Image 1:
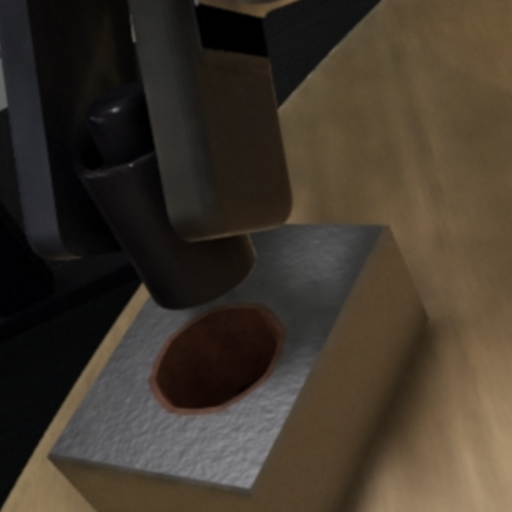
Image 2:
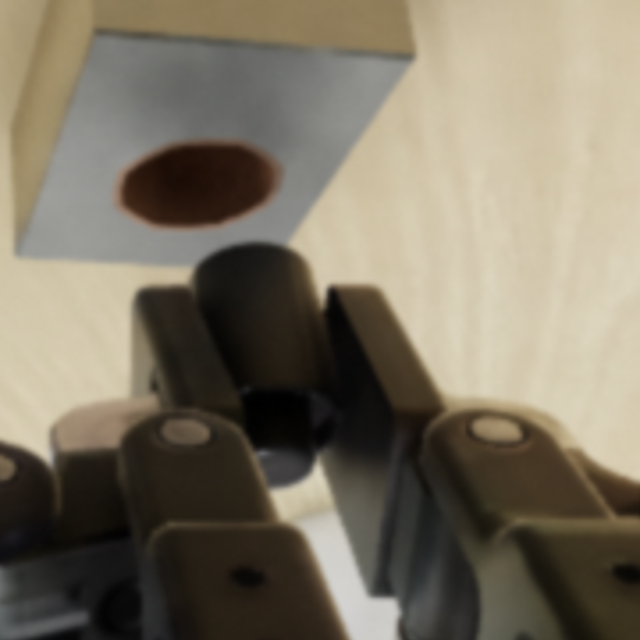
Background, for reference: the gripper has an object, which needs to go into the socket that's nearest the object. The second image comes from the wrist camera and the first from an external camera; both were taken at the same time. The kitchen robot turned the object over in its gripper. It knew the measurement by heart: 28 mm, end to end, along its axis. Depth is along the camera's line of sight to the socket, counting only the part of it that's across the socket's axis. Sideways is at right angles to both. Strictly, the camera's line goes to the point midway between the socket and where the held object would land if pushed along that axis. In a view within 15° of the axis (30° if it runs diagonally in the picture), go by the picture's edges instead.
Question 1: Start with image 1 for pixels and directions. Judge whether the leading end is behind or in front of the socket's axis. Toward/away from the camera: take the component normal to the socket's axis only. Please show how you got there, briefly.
Image 1: leading end at (205, 277), socket at (216, 356)
Image 2: leading end at (249, 281), socket at (197, 187)
Let g be the gap along the axis, d the offset away from image 1's camera, and s the offset to the right in image 1
s ≈ 4.8 mm
In image 1 it looks 10.2 mm out along the axis: 0.77 g + 0.64 d - 0.01 s = 10.2
In image 2 it looks 12.6 mm out along the axis: 0.85 g - 0.46 d - 0.27 s = 12.6
Solving: g = 15.1 mm, d = -2.2 mm
Answer: in front

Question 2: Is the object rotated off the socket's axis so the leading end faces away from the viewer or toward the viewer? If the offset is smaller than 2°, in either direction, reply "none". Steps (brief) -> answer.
If it were straight, the object would be seen about 54° from end-on
It's seen about 64° from end-on
Its back end leans 64 - 54 = 10° away from the viewer, so its leading end points toward the viewer
Answer: toward

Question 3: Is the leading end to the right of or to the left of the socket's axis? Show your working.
Leading end at (205, 277), socket at (216, 356)
Gap along the axis ≈ 15.2 mm
Pushed straight in, it lands at (248, 347)
Its miss has a component of 31.8 px to the right
Scale that way ≈ 6.61 px/mm
Offset = 31.8 / 6.61 = 4.8 mm
Answer: right

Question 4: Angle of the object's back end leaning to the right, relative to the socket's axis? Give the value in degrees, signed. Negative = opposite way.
5
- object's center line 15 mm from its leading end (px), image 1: (160, 186)
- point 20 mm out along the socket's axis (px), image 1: (156, 264)
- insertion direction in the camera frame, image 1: [0.37, 0.65, 0.66]
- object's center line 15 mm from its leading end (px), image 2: (261, 377)
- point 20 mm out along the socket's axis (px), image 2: (211, 321)
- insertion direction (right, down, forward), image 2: [-0.02, -0.90, 0.44]
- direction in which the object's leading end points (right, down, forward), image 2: [0.02, -0.80, 0.60]
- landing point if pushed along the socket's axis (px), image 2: (237, 180)

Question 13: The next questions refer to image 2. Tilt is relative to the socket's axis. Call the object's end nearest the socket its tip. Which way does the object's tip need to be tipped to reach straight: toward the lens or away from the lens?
Toward the lens, by 11°.

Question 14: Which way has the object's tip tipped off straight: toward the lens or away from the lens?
Away from the lens, by 11°.
